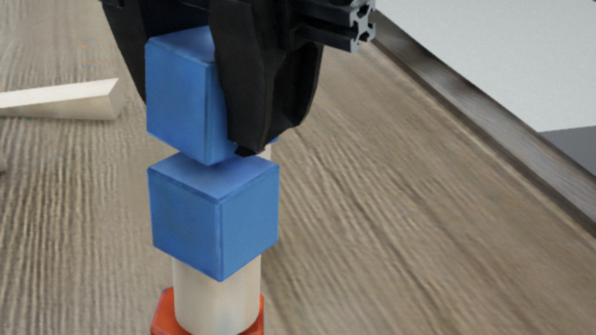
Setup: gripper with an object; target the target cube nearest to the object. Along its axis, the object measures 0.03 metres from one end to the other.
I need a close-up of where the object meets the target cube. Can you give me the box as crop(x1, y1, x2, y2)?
crop(100, 20, 330, 250)
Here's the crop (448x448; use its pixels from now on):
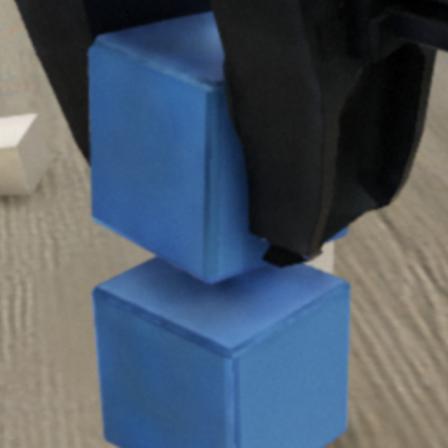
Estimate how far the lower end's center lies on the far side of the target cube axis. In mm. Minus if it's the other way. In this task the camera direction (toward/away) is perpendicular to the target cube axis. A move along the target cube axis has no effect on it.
8
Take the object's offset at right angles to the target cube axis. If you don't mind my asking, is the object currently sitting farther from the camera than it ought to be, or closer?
farther
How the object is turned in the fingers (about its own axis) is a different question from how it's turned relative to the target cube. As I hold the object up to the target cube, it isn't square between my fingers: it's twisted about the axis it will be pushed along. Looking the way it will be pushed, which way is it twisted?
Clockwise
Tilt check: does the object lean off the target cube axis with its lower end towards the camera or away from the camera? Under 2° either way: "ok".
towards
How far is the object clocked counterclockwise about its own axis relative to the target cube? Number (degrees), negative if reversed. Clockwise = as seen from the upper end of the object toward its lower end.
-6
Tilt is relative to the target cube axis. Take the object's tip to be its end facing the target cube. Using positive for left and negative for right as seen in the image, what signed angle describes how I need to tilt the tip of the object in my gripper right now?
-3°
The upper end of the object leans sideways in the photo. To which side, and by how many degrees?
Right, 3°
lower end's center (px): (220, 229)
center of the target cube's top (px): (222, 283)
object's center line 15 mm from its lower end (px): (223, 139)
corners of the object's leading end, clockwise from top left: (87, 221), (230, 179), (351, 236), (209, 288)
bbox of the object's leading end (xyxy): [87, 179, 351, 288]
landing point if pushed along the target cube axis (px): (221, 259)
